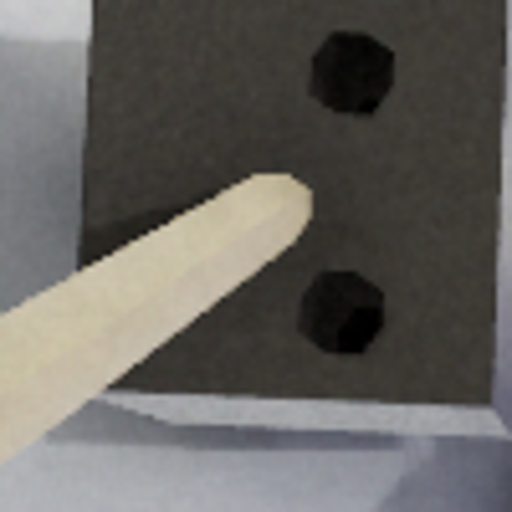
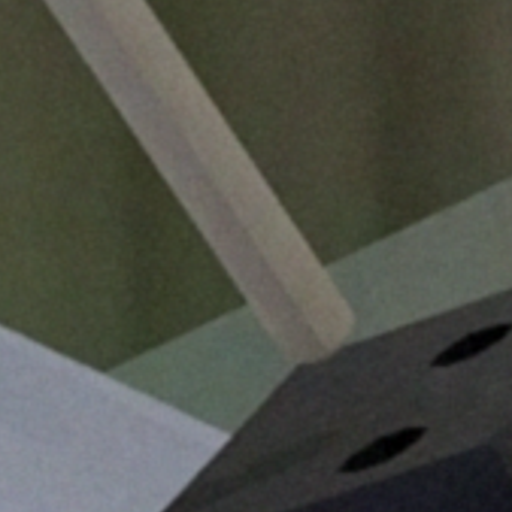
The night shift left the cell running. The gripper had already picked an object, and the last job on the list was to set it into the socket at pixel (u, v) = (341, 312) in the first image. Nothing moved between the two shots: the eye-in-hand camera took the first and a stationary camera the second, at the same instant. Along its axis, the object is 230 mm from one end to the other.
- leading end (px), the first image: (277, 206)
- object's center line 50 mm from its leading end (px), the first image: (176, 272)
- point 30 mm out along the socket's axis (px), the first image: (306, 278)
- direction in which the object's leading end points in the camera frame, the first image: [0.23, -0.12, 0.97]
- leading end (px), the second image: (325, 345)
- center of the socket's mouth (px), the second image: (382, 449)
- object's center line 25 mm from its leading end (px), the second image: (159, 95)
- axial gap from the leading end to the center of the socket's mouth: 7.3 mm
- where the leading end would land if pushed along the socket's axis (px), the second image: (365, 425)
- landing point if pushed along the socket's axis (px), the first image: (286, 216)
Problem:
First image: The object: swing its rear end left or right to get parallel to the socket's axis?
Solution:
right
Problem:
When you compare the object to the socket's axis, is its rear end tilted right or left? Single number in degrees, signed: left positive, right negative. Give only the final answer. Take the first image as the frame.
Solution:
2
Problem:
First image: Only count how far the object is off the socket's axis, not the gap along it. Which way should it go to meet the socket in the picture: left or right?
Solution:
Right
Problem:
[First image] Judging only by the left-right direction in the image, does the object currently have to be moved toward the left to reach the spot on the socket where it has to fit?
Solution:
No
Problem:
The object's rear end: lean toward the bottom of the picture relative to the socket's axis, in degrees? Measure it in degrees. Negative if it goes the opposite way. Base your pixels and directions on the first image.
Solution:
12
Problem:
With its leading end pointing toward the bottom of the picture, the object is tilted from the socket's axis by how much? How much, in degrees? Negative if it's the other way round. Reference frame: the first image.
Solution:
-12
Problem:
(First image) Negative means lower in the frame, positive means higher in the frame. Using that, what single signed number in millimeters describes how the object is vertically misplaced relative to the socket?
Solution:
+8.3 mm
